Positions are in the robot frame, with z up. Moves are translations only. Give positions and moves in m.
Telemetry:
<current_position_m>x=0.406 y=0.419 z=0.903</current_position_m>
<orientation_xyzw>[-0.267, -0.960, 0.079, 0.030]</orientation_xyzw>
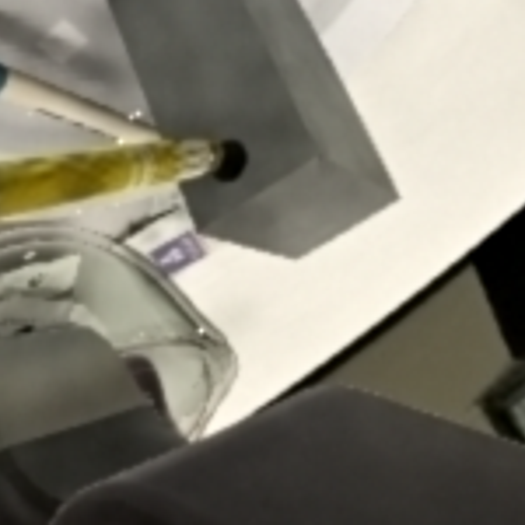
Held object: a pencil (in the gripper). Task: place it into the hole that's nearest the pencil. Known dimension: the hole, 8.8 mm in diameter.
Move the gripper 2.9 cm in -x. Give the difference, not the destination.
x=-0.029 y=0.000 z=0.000
